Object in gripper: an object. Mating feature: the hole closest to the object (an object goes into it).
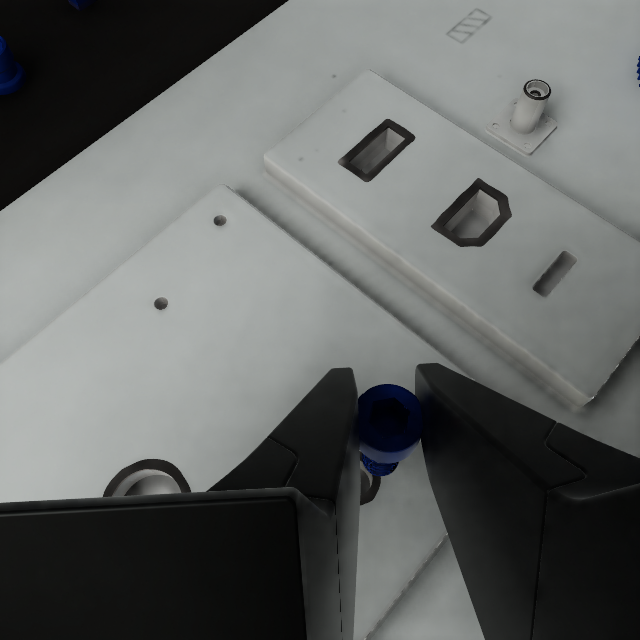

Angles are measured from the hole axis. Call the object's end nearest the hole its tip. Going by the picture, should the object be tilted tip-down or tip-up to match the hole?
tip-up

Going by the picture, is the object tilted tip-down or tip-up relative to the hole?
tip-down

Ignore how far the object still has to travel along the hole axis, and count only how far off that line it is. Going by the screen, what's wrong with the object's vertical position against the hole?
It's high

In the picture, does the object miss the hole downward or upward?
It misses upward in the picture.

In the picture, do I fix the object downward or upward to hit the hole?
Fix it downward in the picture.

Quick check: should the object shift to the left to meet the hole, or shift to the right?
It should shift to the left.

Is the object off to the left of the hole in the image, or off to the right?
It's off to the right.

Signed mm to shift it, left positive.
5 mm

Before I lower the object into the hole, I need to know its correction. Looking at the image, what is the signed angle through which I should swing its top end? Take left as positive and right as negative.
-1.7°

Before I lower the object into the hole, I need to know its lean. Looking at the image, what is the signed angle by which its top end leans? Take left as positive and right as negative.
1.7°
